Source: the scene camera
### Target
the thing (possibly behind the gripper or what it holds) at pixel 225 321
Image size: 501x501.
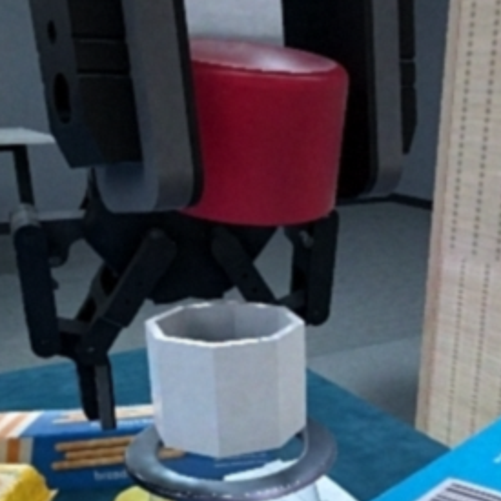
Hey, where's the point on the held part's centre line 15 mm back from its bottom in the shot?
[248, 95]
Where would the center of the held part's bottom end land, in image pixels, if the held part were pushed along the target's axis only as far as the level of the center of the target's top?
[247, 299]
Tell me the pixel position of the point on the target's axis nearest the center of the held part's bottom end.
[218, 205]
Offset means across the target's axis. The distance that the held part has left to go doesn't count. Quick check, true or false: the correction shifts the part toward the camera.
True
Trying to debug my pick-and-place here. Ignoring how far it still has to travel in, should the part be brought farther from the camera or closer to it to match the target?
Closer
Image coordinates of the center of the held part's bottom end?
[243, 193]
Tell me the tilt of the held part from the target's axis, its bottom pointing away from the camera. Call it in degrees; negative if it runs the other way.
9.8
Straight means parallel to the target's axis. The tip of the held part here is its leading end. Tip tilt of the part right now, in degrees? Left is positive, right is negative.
+5.3°
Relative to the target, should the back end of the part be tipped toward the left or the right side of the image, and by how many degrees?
Toward the left side, 5.3 degrees
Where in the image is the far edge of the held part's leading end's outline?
[242, 167]
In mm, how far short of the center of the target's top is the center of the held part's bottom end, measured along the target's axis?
17.5 mm
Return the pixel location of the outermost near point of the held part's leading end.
[244, 224]
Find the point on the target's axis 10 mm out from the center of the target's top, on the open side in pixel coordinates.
[221, 256]
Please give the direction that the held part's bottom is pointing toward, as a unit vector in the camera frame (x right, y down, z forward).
[-0.12, 0.85, 0.51]
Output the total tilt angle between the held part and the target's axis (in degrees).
11.1°
